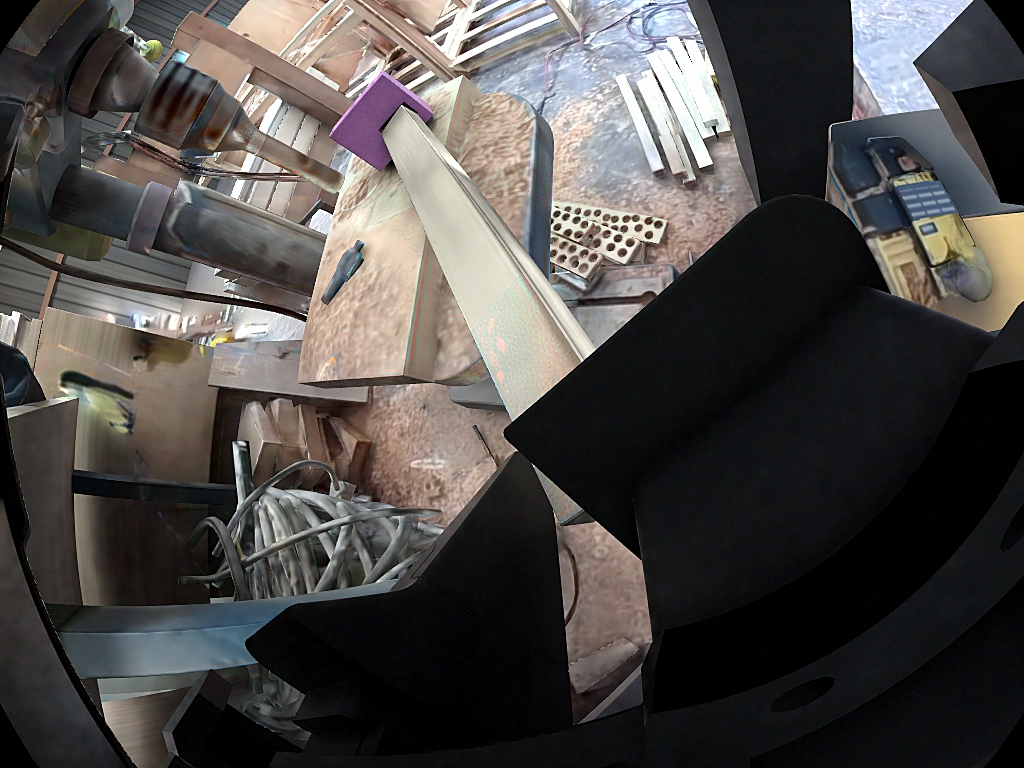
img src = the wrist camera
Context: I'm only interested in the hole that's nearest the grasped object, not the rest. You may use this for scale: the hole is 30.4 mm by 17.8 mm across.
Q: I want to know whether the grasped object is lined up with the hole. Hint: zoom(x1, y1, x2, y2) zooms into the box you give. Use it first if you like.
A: zoom(350, 80, 450, 180)
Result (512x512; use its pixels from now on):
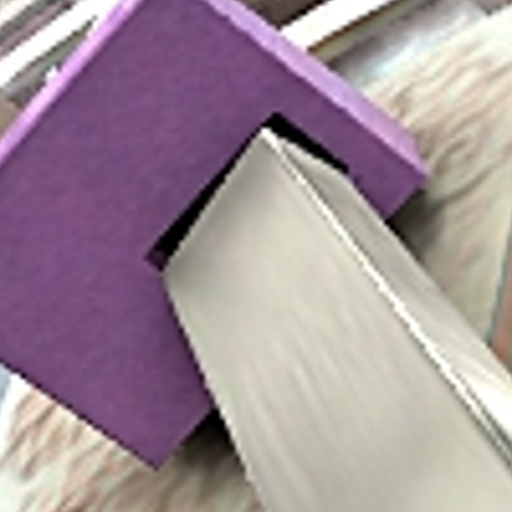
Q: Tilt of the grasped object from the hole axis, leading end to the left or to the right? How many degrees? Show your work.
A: Leading end at (250, 223)
50 mm back along its center line: (306, 313)
If it were straight, that would be at (261, 316)
The difference has a component of 45.6 px to the right
At about 7.69 px/mm, that's 45.6 / 7.69 = 5.9 mm
Its tail end leans asin(5.9 / 50) = 7° that way, so its leading end points to the left
Answer: left, 7 degrees
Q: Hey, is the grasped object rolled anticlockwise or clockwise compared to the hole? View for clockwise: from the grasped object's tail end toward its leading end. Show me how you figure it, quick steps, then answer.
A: Across its leading end, its midline runs from (199, 297) to (303, 149)
Matched to the hole, that would run from (190, 292) to (311, 155)
So it's rolled about 7° anticlockwise
Answer: anticlockwise
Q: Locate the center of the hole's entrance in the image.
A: (252, 217)
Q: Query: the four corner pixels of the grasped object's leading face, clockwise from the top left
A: (261, 126), (343, 173), (239, 319), (157, 276)
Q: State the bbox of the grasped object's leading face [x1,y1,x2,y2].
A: [157, 126, 343, 319]
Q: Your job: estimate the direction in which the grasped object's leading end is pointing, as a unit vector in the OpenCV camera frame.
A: [-0.37, -0.74, 0.56]
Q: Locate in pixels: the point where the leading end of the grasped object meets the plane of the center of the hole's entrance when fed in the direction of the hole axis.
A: (249, 219)
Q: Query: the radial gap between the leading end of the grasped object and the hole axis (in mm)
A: 0.4 mm
